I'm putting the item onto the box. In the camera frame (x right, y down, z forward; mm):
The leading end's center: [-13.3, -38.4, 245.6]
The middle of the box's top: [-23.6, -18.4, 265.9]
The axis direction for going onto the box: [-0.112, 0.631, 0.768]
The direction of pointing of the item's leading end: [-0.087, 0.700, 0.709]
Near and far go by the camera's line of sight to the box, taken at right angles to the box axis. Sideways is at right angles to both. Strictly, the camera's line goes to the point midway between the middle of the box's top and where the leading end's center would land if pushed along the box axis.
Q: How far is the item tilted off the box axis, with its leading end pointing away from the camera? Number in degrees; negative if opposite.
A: -5
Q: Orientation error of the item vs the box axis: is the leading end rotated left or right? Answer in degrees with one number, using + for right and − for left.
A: 1
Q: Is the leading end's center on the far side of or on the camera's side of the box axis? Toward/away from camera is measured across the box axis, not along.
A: far side
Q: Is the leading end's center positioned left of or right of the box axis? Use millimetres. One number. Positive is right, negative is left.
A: 7.1
